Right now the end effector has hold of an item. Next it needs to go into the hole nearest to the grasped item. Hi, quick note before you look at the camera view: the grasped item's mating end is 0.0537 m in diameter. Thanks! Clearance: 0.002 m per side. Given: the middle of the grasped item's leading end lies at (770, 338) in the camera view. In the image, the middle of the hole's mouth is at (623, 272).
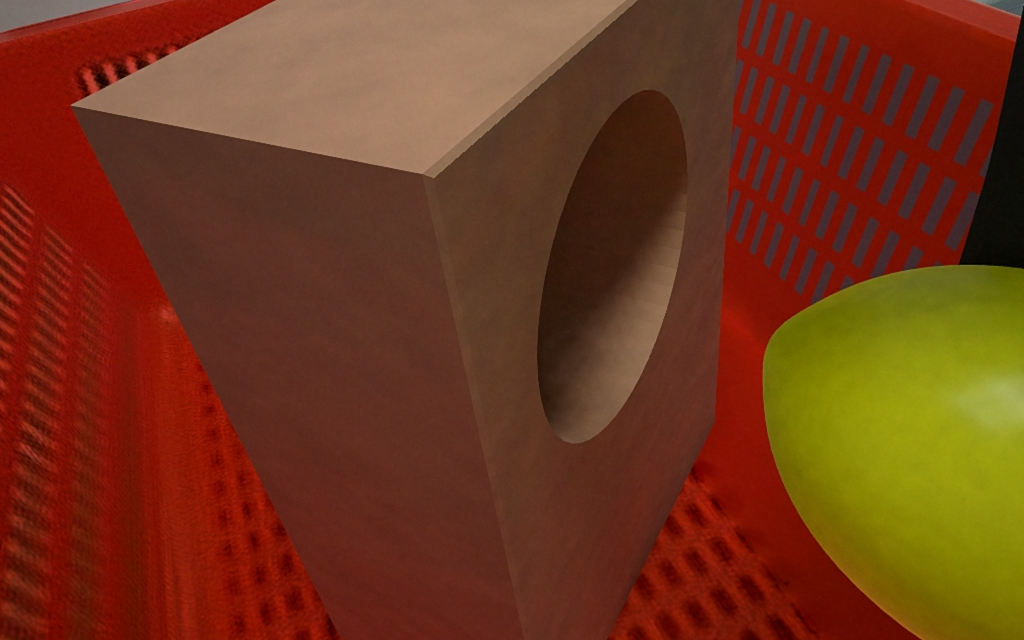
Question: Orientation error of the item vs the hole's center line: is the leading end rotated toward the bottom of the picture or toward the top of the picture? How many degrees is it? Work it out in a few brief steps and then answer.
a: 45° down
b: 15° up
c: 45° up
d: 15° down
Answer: Leading end at (770, 338)
30 mm back along its center line: (965, 441)
If it were straight, that would be at (994, 394)
The difference has a component of 55.0 px toward the bottom of the picture
At about 7.24 px/mm, that's 55.0 / 7.24 = 7.6 mm
Its back end leans asin(7.6 / 30) = 15° that way, so its leading end points toward the top of the picture
Answer: b
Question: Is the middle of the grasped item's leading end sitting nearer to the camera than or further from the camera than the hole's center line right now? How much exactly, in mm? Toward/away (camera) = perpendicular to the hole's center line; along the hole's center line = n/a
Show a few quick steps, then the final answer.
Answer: Leading end at (770, 338), hole at (623, 272)
Gap along the axis ≈ 24.7 mm
Pushed straight in, it lands at (620, 301)
Its miss has a component of 4.1 px further from the camera
Scale that way ≈ 2.08 px/mm
Offset = 4.1 / 2.08 = 2.0 mm
Answer: Further, 2.0 mm
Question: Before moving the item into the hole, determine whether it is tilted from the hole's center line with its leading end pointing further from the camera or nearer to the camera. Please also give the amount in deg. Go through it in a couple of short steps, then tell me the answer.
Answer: If it were straight, the item would be seen about 81° from end-on
It's seen about 91° from end-on
Its back end leans 91 - 81 = 10° further from the camera, so its leading end points nearer to the camera
Answer: Nearer, 10°
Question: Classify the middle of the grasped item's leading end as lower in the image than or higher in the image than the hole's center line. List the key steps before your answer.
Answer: Leading end at (770, 338), hole at (623, 272)
Gap along the axis ≈ 24.7 mm
Pushed straight in, it lands at (620, 301)
Its miss has a component of 28.0 px toward the bottom of the picture
Scale that way ≈ 6.1 px/mm
Offset = 28.0 / 6.1 = 4.6 mm
Answer: Lower
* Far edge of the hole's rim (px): (672, 287)
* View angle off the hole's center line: 70°
